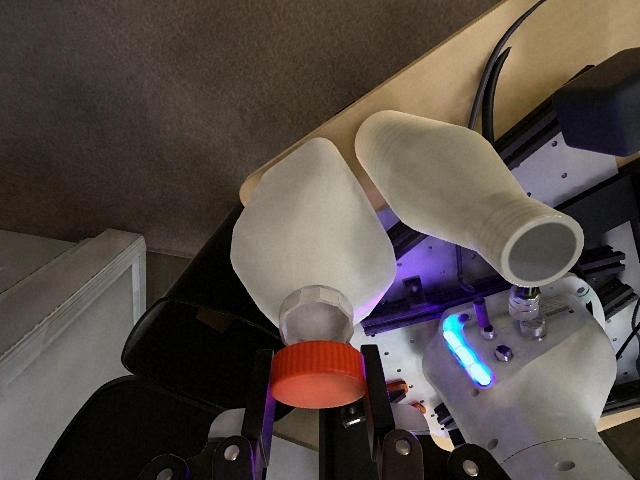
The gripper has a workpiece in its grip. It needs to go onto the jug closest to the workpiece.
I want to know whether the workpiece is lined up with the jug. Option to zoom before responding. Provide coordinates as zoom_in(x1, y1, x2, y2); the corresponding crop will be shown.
zoom_in(230, 270, 420, 460)
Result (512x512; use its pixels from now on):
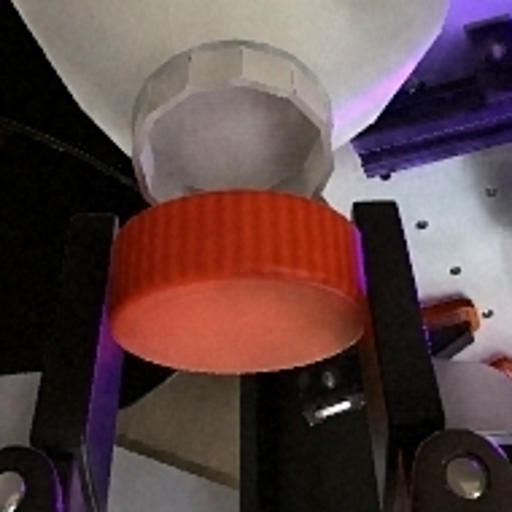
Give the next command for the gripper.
Tilt the workpiece's rear end 19 degrees nearer to the camera, pivoting on its leading end. Shift the workpiece 6.9 mm nearer to the camera. Then guide it straight on.
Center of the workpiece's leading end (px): [237, 246]
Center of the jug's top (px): [234, 163]
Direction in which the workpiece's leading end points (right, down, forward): [-0.02, -0.70, 0.71]
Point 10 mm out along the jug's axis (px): [235, 206]
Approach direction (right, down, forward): [-0.02, -0.42, 0.91]
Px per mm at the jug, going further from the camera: 4.7
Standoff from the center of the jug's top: 11.5 mm
